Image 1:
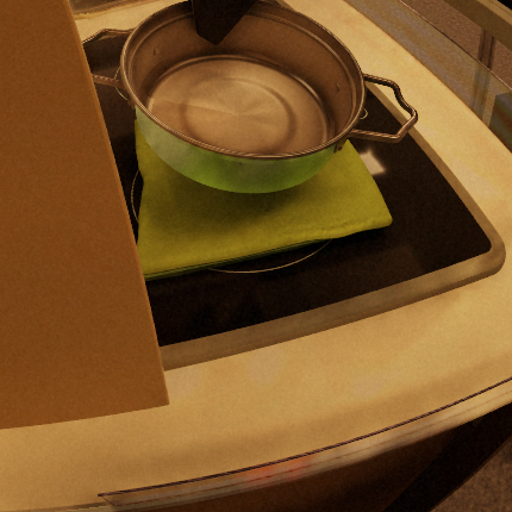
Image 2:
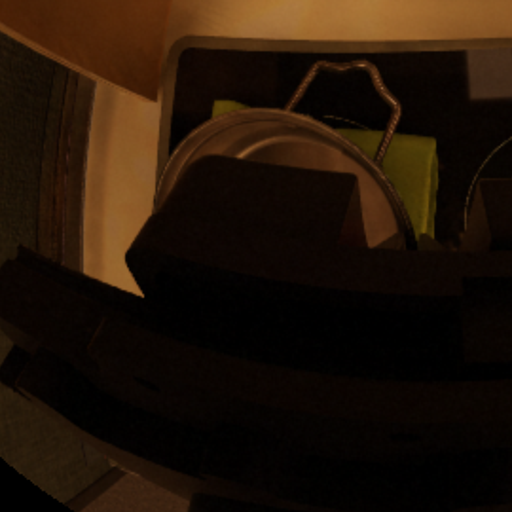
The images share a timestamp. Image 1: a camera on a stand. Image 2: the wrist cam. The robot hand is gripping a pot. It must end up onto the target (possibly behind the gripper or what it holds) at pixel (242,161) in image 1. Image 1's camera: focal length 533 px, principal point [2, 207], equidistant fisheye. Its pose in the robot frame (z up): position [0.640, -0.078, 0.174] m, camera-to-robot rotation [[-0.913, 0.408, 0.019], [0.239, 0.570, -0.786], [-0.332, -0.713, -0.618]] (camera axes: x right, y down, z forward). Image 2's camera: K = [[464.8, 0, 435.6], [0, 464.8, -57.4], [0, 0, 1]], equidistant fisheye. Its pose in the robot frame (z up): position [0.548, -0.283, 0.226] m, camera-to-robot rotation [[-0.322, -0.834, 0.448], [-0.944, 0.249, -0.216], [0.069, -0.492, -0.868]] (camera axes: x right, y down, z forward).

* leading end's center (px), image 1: [237, 117]
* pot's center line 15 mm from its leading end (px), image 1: [241, 90]
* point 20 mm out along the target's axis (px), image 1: [240, 125]
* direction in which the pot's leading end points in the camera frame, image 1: [0.21, 0.60, 0.77]
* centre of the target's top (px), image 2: [309, 229]
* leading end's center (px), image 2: [301, 234]
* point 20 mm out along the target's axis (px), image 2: [299, 234]
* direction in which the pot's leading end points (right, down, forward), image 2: [0.12, 0.37, 0.92]
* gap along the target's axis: 23.6 mm
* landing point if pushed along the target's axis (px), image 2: [313, 229]
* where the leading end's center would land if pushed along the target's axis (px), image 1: [241, 160]
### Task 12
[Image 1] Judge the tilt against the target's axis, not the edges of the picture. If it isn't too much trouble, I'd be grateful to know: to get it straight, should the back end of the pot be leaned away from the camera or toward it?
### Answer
Away
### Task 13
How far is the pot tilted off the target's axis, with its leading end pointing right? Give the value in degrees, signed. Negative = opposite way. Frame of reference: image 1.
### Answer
-10
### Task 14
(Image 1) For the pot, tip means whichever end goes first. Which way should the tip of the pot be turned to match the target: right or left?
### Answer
Right
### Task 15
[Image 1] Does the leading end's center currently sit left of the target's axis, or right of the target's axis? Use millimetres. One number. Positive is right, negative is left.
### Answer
-0.7
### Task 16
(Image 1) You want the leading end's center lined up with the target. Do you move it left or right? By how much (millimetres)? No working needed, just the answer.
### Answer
0.7 mm right
